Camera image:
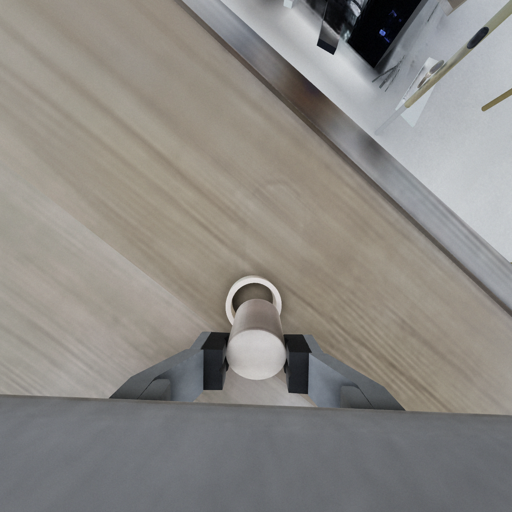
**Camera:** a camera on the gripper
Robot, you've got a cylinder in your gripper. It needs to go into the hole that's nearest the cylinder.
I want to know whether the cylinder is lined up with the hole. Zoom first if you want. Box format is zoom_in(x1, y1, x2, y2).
zoom_in(200, 270, 310, 380)
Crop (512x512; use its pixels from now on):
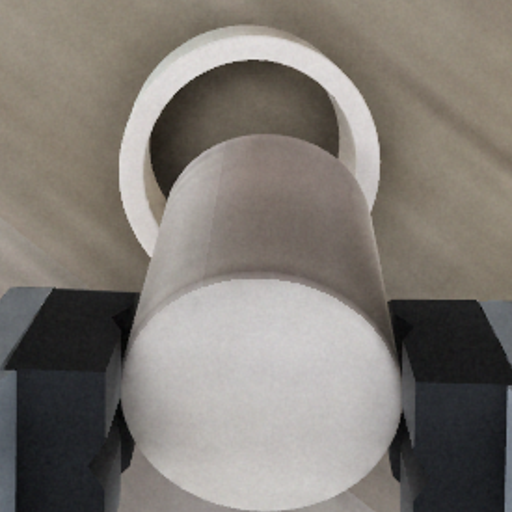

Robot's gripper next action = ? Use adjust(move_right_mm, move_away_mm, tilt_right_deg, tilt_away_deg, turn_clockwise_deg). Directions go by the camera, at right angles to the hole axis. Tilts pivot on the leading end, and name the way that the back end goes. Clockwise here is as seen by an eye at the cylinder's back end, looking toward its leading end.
adjust(-0.1, -5.7, 10, -12, 0)

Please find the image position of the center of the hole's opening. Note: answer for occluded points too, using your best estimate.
(252, 168)

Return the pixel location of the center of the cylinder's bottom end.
(267, 225)

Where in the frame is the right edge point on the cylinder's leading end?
(369, 206)

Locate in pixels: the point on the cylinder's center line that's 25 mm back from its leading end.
(261, 370)

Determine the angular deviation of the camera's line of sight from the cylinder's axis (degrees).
35 degrees

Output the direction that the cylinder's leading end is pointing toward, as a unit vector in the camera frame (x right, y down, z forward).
[0.03, -0.22, 0.97]

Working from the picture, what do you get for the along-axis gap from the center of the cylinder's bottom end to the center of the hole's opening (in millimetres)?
8.1 mm

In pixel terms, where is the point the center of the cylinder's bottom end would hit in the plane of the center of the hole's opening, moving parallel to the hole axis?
(261, 204)

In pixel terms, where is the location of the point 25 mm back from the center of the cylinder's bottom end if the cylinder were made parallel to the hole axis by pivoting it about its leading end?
(291, 317)
